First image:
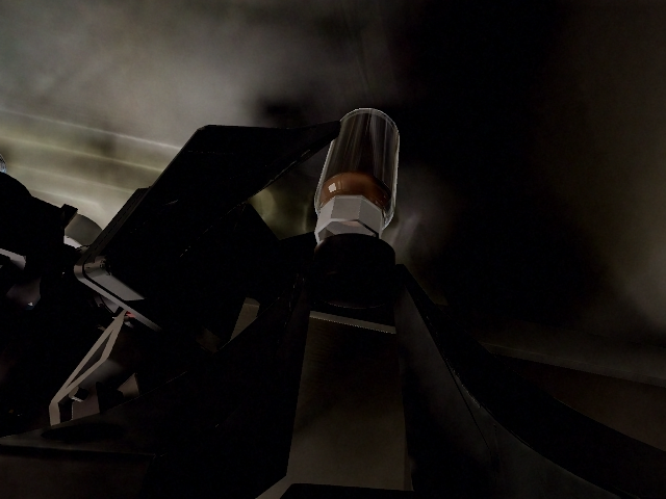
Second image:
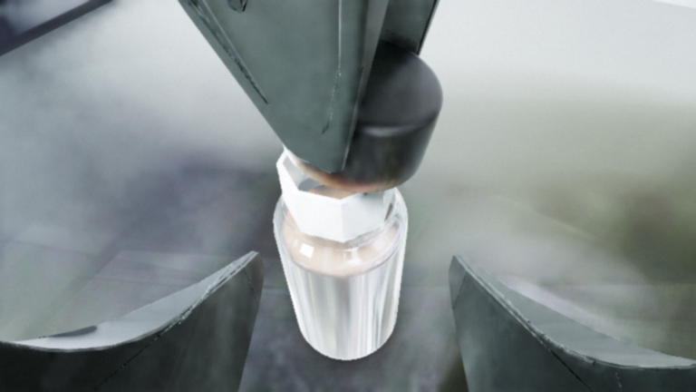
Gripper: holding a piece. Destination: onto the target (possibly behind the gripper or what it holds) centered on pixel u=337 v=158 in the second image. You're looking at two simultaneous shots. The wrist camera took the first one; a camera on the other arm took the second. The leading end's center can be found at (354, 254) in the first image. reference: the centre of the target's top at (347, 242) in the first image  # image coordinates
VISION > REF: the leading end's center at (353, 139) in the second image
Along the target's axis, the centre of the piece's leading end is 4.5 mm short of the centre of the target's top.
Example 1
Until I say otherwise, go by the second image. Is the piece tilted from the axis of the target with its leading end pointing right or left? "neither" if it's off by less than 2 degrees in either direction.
Left
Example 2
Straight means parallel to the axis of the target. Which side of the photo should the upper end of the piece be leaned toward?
The left.
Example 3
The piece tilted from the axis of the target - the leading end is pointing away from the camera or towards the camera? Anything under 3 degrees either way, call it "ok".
ok
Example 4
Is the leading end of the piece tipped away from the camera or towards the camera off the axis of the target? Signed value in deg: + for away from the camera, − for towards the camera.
1
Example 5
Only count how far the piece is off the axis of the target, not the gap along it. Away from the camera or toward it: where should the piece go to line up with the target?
Toward it
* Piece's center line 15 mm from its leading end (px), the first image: (352, 285)
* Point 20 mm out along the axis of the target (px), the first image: (341, 277)
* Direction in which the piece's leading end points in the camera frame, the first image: [0.10, -0.86, 0.51]
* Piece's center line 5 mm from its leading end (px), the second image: (356, 124)
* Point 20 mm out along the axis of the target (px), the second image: (333, 94)
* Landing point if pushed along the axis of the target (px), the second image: (353, 151)
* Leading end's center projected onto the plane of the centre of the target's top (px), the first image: (355, 247)
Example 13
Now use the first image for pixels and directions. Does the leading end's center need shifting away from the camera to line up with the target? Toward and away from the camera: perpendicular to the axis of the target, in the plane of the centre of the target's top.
No
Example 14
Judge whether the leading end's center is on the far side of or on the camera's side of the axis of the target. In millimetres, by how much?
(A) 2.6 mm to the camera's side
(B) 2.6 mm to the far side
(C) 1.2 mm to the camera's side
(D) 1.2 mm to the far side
B
